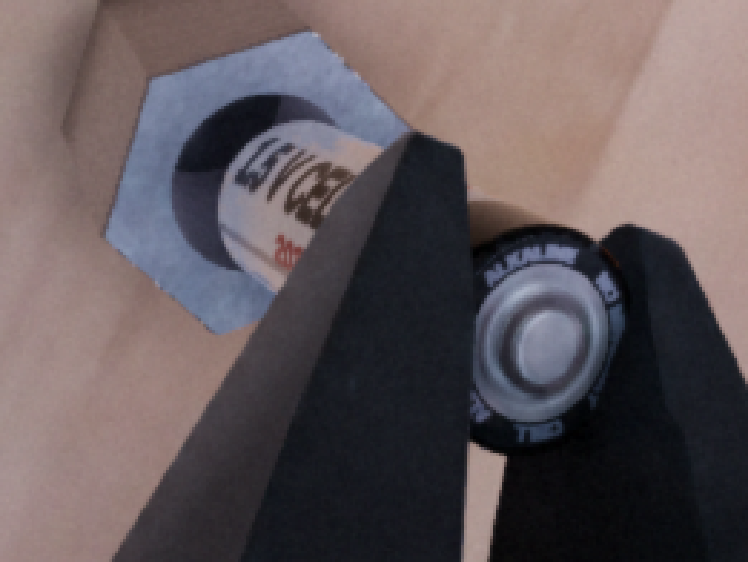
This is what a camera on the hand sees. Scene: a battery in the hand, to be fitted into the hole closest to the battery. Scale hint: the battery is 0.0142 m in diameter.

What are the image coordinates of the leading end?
(295, 201)

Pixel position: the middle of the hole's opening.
(263, 182)

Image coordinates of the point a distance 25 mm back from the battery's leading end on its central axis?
(398, 260)

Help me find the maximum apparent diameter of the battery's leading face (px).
169

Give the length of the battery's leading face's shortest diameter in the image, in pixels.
150

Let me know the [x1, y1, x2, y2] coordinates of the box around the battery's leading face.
[215, 119, 371, 283]

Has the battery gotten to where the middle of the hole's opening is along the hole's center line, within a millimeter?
No

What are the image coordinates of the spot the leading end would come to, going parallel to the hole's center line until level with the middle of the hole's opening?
(273, 171)

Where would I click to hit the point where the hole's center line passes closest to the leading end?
(284, 213)

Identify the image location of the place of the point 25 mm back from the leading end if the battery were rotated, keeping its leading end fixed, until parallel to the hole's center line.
(373, 309)

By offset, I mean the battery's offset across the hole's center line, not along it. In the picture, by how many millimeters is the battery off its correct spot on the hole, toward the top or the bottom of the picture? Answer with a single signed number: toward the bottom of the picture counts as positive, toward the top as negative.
-1.0 mm

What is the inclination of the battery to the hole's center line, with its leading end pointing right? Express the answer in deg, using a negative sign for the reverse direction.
-4.8

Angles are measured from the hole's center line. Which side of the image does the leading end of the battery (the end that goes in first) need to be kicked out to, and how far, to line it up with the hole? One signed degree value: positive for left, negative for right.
-4.8°

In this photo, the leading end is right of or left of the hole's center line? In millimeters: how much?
0.9 mm right

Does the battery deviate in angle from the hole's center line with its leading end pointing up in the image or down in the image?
Down

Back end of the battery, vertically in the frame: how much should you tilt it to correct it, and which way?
7.6°, down
